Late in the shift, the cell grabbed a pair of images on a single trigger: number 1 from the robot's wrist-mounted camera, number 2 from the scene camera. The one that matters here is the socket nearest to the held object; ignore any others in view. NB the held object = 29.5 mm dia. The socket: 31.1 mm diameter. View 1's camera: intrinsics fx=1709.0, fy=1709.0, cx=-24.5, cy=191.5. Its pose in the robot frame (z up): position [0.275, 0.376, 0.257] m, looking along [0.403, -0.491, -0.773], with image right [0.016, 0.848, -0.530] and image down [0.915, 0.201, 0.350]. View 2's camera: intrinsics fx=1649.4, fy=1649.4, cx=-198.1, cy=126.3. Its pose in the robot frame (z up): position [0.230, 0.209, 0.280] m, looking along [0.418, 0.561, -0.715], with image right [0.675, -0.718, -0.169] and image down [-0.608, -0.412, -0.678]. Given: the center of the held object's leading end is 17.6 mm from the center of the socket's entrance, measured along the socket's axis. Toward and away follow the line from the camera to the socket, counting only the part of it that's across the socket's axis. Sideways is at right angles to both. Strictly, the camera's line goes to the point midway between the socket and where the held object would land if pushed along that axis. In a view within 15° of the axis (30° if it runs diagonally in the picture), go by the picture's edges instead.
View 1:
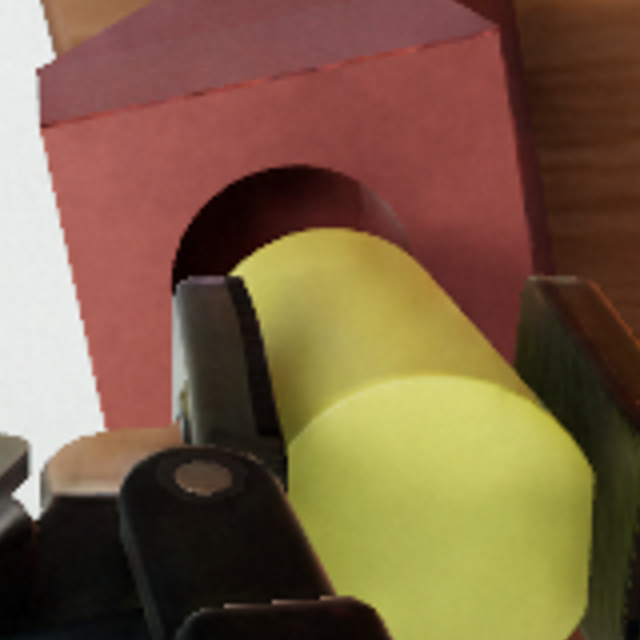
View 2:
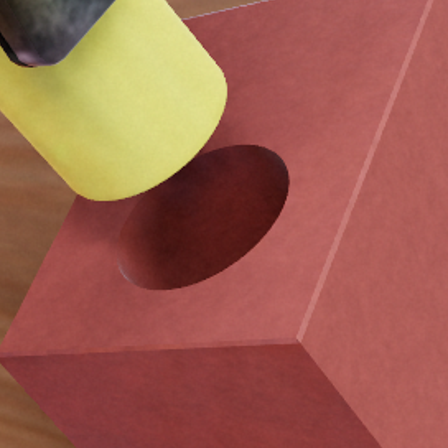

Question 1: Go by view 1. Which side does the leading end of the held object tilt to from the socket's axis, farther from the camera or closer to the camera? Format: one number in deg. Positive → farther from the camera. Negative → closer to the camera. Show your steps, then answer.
Leading end at (326, 350)
50 mm back along its center line: (408, 503)
If it were straight, that would be at (421, 538)
The difference has a component of 36.7 px closer to the camera
At about 10.18 px/mm, that's 36.7 / 10.18 = 3.6 mm
Its rear end leans asin(3.6 / 50) = 4° that way, so its leading end points farther from the camera
So: 4

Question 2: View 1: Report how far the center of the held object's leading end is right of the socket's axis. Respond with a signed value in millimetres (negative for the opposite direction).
0.0

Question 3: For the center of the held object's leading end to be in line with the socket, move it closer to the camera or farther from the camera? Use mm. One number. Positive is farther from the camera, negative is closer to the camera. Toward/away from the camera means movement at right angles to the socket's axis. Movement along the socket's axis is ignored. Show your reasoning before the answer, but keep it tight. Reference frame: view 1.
View 1: leading end at (326, 350), socket at (292, 283)
View 2: leading end at (144, 127), socket at (200, 215)
Let g be the gap along the axis, d the offset away from view 1's camera, and s the offset to the right in view 1
s ≈ 0.0 mm
In view 1 it looks 8.8 mm out along the axis: 0.34 g + 0.94 d = 8.8
In view 2 it looks 16.1 mm out along the axis: 0.83 g + 0.49 d + 0.28 s = 16.1
Solving: g = 17.6 mm, d = 3.0 mm
So: -3.0
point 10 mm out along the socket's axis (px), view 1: (305, 307)
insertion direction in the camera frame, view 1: [0.03, -0.25, 0.97]
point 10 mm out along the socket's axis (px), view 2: (167, 173)
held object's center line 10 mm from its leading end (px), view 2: (109, 86)
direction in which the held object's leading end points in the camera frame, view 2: [0.64, 0.63, 0.44]
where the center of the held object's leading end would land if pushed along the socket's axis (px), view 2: (202, 202)
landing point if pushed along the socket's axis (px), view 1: (303, 303)
